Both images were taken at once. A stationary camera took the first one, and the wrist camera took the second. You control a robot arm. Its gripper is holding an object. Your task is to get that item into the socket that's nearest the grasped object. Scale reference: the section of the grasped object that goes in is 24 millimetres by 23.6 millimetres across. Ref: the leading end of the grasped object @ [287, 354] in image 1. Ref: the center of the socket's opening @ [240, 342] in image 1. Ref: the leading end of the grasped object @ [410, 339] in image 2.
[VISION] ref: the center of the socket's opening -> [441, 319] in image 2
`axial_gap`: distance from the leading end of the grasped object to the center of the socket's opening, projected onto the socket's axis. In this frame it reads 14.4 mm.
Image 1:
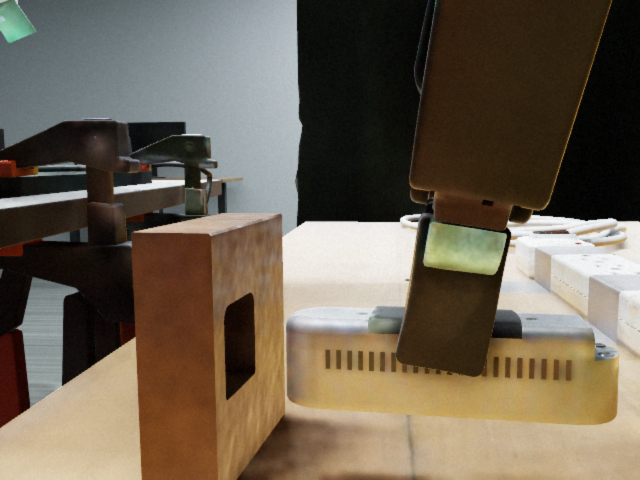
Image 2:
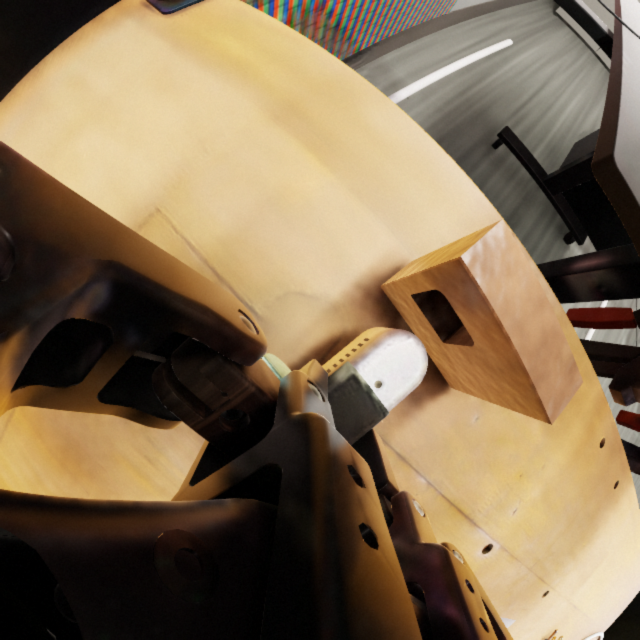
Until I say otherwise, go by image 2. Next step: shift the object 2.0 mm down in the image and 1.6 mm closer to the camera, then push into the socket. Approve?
Yes. It's already straight, so go ahead.
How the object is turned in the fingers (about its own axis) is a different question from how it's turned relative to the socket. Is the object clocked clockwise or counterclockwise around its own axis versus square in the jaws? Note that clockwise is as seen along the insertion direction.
clockwise
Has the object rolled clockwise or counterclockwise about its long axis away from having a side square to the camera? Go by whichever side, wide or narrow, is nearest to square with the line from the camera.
clockwise
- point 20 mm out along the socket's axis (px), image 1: [307, 346]
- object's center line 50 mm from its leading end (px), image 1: [468, 362]
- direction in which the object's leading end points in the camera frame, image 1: [-0.98, -0.01, 0.20]
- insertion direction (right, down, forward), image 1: [-0.98, -0.02, 0.22]
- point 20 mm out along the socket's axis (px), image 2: [404, 352]
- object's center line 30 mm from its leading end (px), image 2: [349, 392]
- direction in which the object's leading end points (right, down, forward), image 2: [0.77, -0.63, 0.10]
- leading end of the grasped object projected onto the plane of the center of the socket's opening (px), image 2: [437, 316]
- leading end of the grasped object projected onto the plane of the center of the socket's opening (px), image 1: [239, 351]
